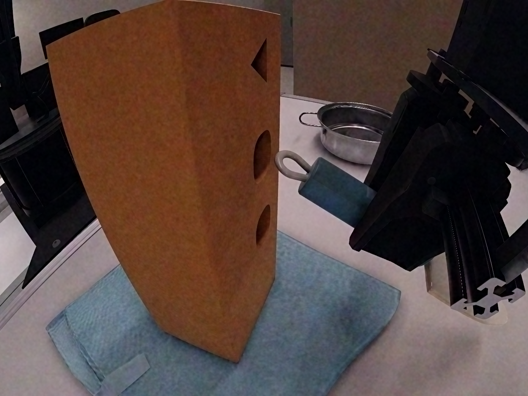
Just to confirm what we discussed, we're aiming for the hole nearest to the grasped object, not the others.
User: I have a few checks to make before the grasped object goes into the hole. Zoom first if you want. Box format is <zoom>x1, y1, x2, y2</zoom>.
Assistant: <zoom>200, 50, 390, 240</zoom>
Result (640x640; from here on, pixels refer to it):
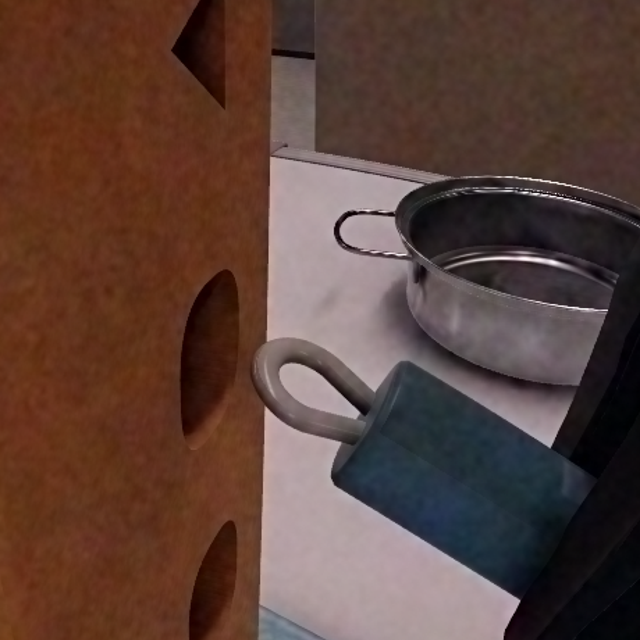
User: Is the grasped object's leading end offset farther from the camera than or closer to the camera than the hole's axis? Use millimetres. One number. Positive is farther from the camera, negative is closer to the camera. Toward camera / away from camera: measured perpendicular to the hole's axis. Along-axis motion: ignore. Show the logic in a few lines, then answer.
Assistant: Leading end at (254,353), hole at (211,359)
Gap along the axis ≈ 2.2 mm
Pushed straight in, it lands at (233,349)
Its miss has a component of 19.8 px farther from the camera
Scale that way ≈ 3.12 px/mm
Offset = 19.8 / 3.12 = 6.3 mm
=> +6.3
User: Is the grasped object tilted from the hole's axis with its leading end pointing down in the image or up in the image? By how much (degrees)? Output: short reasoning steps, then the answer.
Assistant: Leading end at (254,353)
30 mm back along its center line: (502,506)
If it were straight, that would be at (556,406)
The difference has a component of 112.6 px down in the image
At about 10.08 px/mm, that's 112.6 / 10.08 = 11.2 mm
Its tail end leans asin(11.2 / 30) = 22° that way, so its leading end points up in the image
=> 22° up
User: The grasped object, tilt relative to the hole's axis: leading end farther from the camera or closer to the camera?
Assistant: closer
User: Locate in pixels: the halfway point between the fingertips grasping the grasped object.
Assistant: (593,623)
